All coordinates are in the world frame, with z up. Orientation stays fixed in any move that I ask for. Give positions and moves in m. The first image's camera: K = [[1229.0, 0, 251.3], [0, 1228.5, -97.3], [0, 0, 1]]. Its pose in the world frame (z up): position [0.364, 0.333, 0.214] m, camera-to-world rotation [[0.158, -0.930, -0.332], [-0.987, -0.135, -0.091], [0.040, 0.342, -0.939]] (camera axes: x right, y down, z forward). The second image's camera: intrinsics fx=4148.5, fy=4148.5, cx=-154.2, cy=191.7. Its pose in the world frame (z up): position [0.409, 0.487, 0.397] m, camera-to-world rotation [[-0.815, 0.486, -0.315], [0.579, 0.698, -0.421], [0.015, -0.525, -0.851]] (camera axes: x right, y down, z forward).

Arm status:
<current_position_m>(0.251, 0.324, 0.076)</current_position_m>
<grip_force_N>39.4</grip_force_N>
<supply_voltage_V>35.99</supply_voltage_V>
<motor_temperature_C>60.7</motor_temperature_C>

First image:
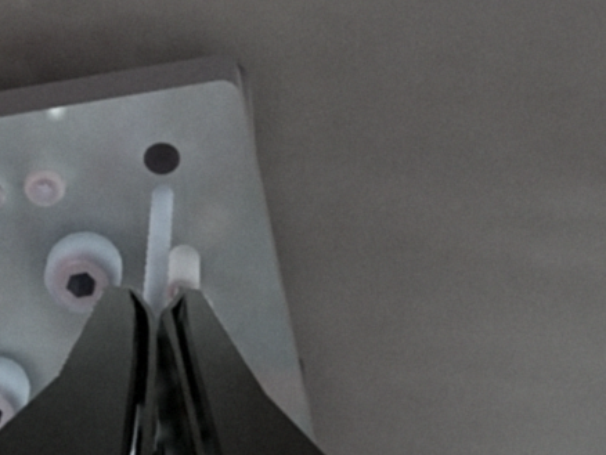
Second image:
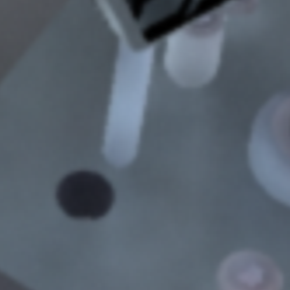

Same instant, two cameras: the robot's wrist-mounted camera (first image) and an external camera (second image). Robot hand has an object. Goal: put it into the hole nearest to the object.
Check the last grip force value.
39.4 N
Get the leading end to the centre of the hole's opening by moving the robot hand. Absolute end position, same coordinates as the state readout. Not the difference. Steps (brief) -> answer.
Now at (0.251, 0.324, 0.076)
Move by (0.005, 0.001, -0.002)
x: 0.251 + 0.005 = 0.256
y: 0.324 + 0.001 = 0.325
z: 0.076 - 0.002 = 0.074
=> (0.256, 0.325, 0.074)
